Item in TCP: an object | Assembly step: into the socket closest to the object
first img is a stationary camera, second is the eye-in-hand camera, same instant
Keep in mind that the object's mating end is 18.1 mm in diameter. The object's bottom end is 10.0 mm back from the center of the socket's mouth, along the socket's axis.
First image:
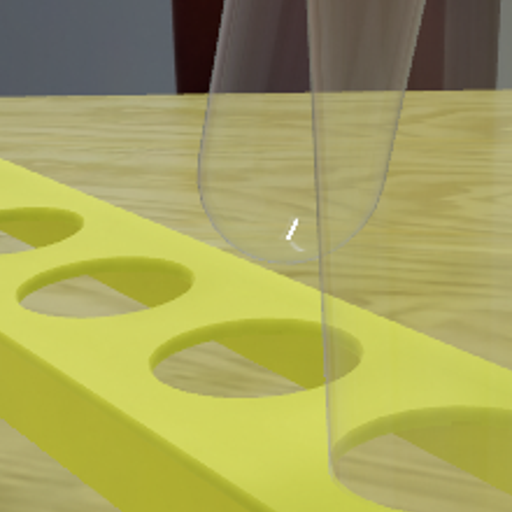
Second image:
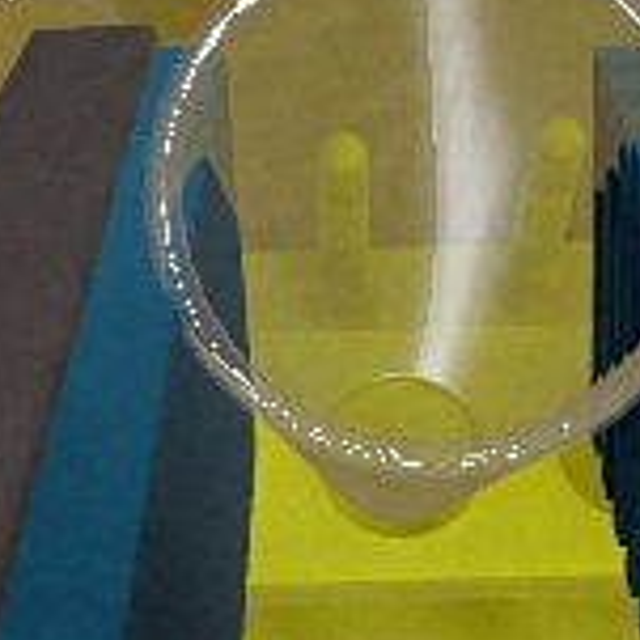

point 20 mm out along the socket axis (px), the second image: (404, 410)
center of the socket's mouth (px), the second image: (400, 456)
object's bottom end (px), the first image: (272, 261)
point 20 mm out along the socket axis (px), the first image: (248, 168)
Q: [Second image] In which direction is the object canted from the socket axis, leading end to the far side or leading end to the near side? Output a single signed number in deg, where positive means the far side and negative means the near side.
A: 13.8
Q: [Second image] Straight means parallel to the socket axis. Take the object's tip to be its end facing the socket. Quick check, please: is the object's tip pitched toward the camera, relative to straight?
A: No
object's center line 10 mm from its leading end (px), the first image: (291, 162)
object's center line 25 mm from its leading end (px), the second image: (400, 440)
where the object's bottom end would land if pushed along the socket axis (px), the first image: (275, 352)
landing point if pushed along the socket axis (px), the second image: (396, 473)
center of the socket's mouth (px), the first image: (254, 355)
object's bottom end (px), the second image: (398, 451)
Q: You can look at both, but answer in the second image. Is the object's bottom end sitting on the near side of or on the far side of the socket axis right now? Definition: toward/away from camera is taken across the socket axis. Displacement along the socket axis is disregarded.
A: near side
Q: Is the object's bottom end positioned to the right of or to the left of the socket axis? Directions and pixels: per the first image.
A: right
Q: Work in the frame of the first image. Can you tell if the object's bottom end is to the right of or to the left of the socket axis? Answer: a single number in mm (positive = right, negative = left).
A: 2.1
